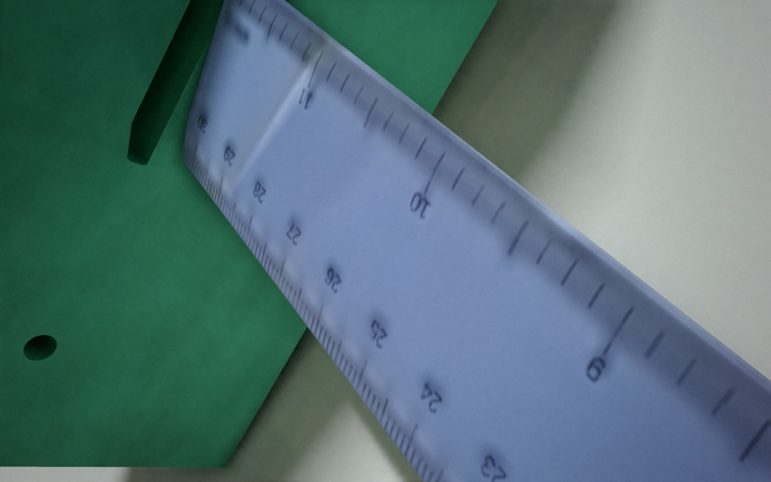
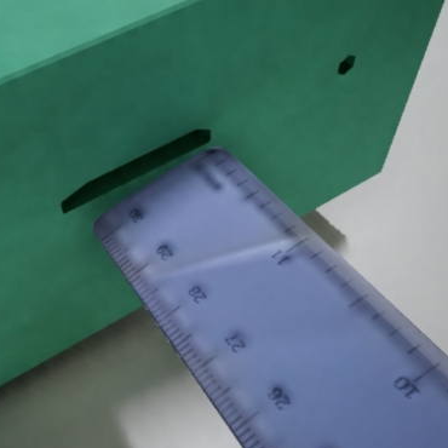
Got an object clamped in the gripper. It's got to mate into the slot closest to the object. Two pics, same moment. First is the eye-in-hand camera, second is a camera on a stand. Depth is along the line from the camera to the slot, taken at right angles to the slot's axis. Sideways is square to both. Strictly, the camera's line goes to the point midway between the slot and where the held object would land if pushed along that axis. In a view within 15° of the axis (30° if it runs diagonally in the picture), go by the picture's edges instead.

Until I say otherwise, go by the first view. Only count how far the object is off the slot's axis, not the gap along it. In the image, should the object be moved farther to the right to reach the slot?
No
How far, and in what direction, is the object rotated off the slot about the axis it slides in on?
11 degrees counterclockwise
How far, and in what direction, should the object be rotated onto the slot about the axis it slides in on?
11 degrees clockwise
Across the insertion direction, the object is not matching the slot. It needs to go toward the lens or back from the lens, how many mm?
Toward the lens, 2.5 mm.
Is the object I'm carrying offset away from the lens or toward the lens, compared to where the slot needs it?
It's offset away from the lens.
